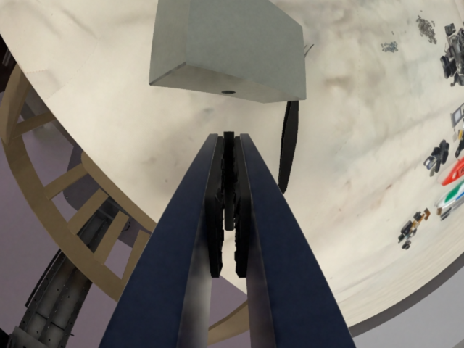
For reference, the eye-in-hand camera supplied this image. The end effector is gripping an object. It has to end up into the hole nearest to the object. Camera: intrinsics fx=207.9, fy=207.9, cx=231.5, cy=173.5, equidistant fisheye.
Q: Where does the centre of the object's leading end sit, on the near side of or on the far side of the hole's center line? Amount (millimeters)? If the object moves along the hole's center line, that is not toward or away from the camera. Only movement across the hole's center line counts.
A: Far side, 8.3 mm
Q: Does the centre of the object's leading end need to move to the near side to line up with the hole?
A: Yes
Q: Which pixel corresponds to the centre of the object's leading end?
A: (228, 131)
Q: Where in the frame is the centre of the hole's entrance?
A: (228, 92)
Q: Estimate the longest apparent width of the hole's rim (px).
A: 14 px
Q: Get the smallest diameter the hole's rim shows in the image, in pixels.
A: 3 px
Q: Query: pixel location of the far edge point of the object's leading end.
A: (228, 131)
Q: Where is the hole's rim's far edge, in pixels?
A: (228, 93)
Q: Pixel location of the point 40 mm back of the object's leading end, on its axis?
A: (229, 218)
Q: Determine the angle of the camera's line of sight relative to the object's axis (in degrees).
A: 88.3°
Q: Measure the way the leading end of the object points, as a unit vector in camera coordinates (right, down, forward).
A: [0.00, -0.98, -0.17]
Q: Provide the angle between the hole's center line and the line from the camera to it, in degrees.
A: 77.6°
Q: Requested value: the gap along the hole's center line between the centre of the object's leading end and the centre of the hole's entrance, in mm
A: 15.7 mm
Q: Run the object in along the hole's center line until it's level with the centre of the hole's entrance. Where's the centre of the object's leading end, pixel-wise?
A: (229, 96)
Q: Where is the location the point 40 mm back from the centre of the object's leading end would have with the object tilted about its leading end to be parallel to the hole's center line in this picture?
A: (228, 218)
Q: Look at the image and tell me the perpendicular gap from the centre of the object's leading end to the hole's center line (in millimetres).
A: 8.3 mm
